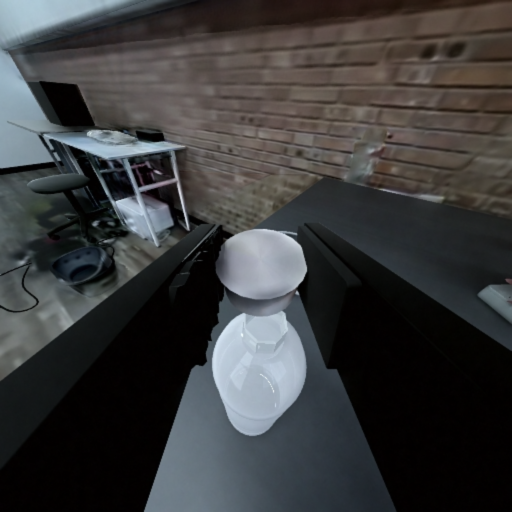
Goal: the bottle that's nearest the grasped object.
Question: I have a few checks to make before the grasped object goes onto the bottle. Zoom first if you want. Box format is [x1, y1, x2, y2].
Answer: [150, 210, 320, 380]
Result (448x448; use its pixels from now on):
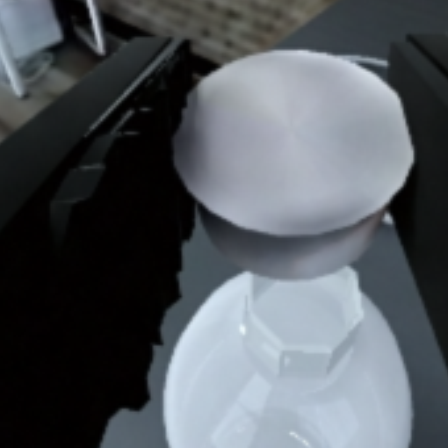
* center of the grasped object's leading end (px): x=291, y=191
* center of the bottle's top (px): x=303, y=292
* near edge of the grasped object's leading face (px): x=277, y=280
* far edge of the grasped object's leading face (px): x=301, y=122
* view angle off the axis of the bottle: 29 degrees
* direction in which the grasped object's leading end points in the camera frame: [0.01, 0.67, 0.74]
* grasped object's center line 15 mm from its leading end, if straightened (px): x=298, y=125
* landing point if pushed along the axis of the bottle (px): x=281, y=290

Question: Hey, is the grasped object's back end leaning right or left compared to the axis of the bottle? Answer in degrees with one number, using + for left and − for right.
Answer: 2

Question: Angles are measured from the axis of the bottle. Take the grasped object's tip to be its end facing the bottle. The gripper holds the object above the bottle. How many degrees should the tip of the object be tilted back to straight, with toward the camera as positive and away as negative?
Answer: +7°

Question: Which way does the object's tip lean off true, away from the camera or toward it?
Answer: Away

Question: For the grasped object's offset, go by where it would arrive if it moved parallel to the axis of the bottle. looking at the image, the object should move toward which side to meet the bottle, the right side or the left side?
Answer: the right side

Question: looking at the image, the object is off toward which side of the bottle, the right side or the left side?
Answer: the left side
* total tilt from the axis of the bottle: 8 degrees
